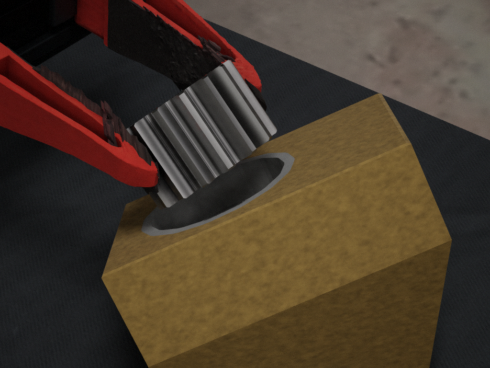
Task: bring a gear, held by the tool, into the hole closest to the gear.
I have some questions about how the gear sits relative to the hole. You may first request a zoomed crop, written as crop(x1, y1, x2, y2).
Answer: crop(90, 20, 360, 290)
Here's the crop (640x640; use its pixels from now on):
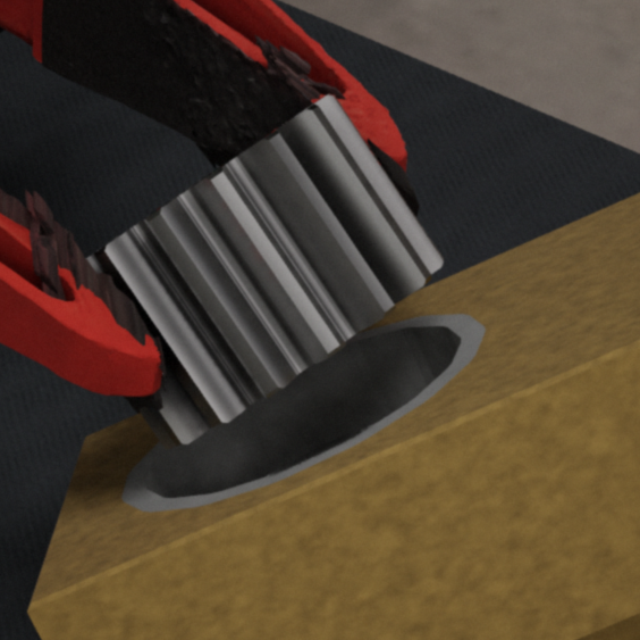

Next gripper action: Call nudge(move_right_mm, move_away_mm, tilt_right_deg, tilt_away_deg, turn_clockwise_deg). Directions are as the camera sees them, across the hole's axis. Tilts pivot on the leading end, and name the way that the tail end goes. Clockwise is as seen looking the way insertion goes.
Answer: nudge(-3.4, 1.9, 8, -9, 0)
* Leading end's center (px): [305, 355]
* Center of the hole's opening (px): [302, 409]
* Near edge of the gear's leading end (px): [309, 371]
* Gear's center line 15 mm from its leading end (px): [239, 257]
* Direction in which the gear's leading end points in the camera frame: [0.56, 0.82, 0.11]
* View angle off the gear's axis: 85.2°
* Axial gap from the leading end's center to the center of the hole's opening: 6.6 mm
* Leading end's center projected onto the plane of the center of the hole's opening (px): [327, 400]
